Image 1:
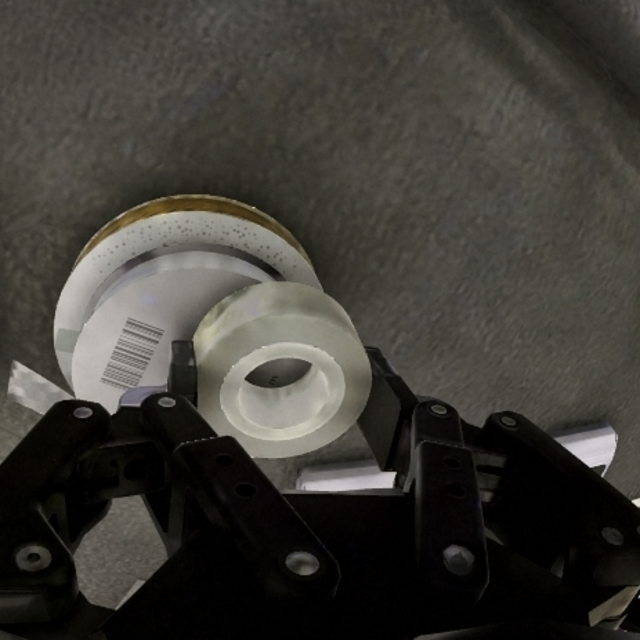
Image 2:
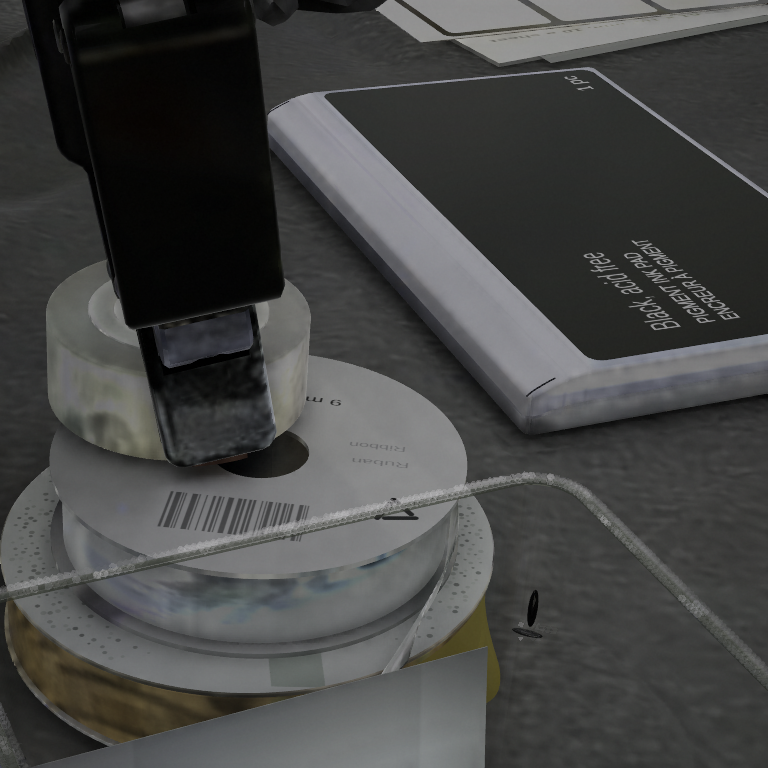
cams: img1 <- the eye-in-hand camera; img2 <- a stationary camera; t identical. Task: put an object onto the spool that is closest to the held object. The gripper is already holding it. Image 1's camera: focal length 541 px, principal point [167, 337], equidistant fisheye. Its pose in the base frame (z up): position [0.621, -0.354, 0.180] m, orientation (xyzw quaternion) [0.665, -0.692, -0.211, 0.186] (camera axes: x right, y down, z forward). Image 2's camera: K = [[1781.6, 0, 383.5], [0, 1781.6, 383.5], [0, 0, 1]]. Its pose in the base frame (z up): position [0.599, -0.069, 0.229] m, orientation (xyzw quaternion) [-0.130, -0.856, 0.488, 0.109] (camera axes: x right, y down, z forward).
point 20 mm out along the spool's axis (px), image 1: [198, 423]
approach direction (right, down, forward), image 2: [-0.06, 0.86, 0.50]
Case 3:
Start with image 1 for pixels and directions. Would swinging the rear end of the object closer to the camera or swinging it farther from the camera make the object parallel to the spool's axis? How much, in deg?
0.4 deg closer
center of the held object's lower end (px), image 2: [179, 394]
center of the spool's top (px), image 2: [260, 450]
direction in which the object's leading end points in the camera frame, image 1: [0.03, -0.55, 0.84]
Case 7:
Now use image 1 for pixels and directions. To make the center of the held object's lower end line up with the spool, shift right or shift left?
left
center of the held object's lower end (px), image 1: [271, 355]
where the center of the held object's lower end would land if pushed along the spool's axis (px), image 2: [179, 397]
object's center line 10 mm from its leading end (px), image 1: [275, 374]
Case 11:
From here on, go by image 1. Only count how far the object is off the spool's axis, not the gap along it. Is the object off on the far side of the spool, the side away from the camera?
No
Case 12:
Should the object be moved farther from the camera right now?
Yes
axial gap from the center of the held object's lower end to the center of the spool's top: 0.9 mm
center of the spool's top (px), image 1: [196, 383]
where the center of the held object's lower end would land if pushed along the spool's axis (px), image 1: [270, 354]
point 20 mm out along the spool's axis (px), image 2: [263, 363]
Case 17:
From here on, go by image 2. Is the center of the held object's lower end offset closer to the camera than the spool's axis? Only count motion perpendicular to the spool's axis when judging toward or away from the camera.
no
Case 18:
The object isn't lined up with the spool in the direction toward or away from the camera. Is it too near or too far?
Too far
